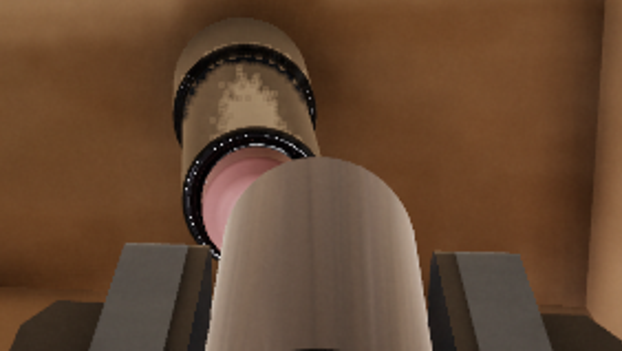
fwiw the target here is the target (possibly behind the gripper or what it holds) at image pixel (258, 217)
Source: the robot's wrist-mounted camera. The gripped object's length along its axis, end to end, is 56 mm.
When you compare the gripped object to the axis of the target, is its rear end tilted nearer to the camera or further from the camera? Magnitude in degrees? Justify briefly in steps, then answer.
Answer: Leading end at [318, 252]
20 mm back along its center line: [318, 316]
If it were straight, that would be at [332, 317]
The difference has a component of 3.1 px nearer to the camera
At about 11.35 px/mm, that's 3.1 / 11.35 = 0.3 mm
Its rear end leans asin(0.3 / 20) = 1° that way, so its leading end points further from the camera
So: 1° nearer
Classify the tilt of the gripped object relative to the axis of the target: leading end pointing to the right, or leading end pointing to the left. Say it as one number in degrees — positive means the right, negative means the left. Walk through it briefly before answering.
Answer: Leading end at [318, 252]
20 mm back along its center line: [318, 316]
If it were straight, that would be at [332, 317]
The difference has a component of 13.7 px to the left
At about 11.64 px/mm, that's 13.7 / 11.64 = 1.2 mm
Its rear end leans asin(1.2 / 20) = 3° that way, so its leading end points to the right
So: 3
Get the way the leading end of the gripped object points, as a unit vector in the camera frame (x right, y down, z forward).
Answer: [0.03, -0.08, 1.00]
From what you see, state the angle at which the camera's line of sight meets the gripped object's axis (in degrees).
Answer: 16
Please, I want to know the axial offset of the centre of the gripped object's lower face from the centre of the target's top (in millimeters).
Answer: 15.2
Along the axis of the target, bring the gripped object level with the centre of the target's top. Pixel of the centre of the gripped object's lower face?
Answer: [310, 210]
